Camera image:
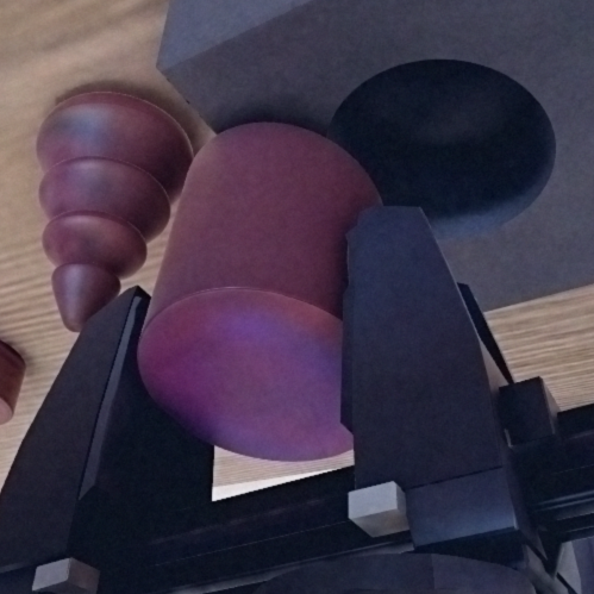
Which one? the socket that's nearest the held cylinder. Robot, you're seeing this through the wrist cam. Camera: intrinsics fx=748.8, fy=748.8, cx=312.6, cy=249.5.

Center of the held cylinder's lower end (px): (286, 214)
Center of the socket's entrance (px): (439, 161)
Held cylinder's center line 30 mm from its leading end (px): (275, 337)
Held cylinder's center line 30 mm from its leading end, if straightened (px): (280, 356)
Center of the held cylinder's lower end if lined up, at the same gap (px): (442, 181)
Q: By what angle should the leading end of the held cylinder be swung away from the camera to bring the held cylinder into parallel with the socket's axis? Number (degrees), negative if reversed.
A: -10
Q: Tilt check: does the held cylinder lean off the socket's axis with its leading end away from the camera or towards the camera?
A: Away
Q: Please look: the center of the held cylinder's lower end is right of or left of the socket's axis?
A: Left
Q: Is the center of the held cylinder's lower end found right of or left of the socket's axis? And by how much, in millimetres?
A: Left, 28.2 mm
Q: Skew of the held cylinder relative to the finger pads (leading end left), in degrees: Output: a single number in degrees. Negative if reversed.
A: 0
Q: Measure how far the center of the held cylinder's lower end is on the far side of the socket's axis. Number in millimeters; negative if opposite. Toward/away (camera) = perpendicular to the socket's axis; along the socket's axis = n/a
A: 7.2
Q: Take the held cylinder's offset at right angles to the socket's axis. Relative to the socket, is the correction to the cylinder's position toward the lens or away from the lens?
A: Toward the lens
